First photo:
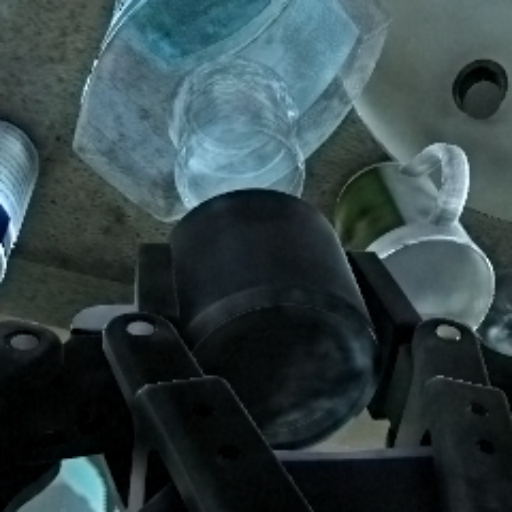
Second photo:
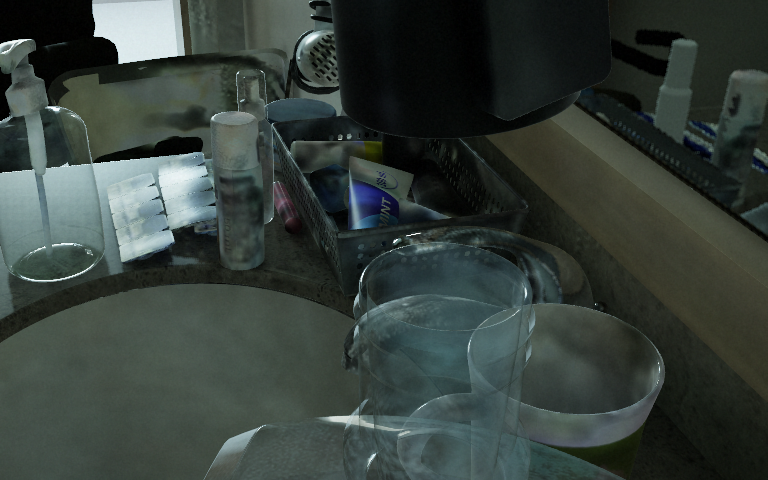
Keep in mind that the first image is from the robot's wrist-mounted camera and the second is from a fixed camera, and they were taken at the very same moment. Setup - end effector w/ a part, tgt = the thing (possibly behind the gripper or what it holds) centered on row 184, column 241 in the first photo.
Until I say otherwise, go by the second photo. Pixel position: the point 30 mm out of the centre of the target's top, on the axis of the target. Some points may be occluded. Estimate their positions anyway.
(454, 141)

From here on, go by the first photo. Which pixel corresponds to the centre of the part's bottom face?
(251, 269)

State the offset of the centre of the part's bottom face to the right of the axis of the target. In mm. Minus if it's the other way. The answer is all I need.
0

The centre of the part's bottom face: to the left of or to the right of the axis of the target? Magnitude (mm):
0 mm

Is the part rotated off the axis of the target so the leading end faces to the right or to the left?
Left

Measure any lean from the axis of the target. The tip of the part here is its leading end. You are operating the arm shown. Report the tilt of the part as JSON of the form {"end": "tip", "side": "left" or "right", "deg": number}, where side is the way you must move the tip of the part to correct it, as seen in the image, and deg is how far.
{"end": "tip", "side": "right", "deg": 3.9}

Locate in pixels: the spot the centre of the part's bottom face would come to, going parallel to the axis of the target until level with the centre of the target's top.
(241, 185)

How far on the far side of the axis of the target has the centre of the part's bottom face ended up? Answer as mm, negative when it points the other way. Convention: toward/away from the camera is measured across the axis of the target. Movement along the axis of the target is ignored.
0

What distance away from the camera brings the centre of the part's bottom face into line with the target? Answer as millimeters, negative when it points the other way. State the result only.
0

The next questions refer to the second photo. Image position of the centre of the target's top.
(446, 283)

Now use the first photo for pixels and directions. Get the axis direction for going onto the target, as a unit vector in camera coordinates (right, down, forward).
[0.08, -0.47, 0.88]

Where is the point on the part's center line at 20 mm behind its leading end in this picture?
(263, 317)

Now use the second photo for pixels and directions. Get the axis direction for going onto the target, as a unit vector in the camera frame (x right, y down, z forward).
[-0.02, 0.88, 0.48]

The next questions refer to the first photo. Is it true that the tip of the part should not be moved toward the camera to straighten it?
No

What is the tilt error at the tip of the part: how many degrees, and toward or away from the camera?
5.4° away from the camera

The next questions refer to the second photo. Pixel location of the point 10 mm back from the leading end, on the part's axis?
(454, 38)

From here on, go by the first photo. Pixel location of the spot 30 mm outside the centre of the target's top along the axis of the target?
(248, 246)

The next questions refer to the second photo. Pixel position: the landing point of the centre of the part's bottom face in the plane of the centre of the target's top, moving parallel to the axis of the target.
(446, 282)

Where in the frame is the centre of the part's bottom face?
(458, 94)
